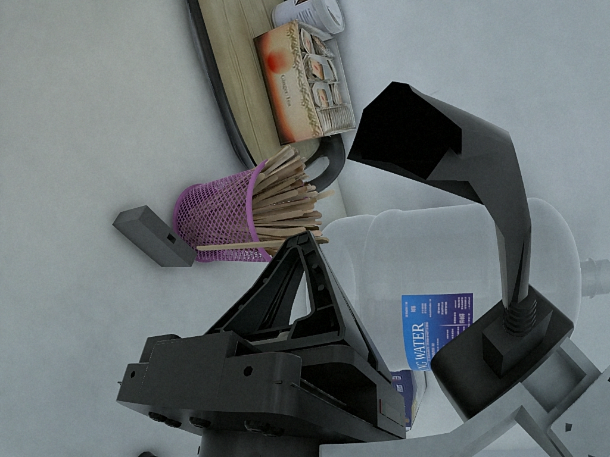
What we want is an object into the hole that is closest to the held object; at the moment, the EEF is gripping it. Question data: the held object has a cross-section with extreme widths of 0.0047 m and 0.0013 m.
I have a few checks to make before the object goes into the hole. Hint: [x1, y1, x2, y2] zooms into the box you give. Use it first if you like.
[120, 190, 220, 290]
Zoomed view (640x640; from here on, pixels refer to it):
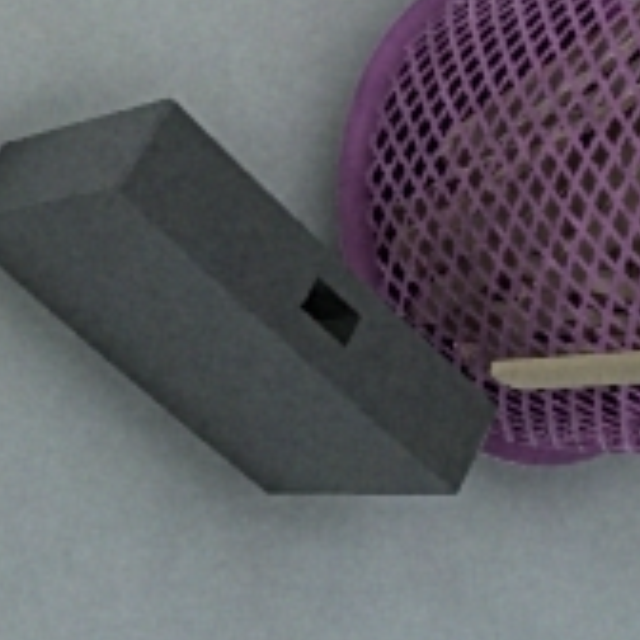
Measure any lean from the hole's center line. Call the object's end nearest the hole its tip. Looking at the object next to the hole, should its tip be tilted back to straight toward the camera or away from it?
Its tip should be tilted back toward the camera.
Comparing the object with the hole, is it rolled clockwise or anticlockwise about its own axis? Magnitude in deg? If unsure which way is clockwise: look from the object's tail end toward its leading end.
Unclear from this view: probably between 10° clockwise and 19° anticlockwise. A closer look or another angle would help.
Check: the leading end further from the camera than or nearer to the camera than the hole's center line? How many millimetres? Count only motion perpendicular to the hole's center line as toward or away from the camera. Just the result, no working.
6 mm further
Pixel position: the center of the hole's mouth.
(331, 312)
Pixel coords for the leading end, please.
(500, 376)
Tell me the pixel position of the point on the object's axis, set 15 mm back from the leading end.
(579, 371)
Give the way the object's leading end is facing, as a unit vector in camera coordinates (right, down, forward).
[-0.81, 0.08, 0.58]
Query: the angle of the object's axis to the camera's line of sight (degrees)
35
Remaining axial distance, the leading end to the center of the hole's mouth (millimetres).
23 mm
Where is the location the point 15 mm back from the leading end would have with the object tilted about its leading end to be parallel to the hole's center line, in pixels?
(589, 370)
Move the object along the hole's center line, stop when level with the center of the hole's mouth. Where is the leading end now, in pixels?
(376, 383)
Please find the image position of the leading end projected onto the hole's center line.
(453, 299)
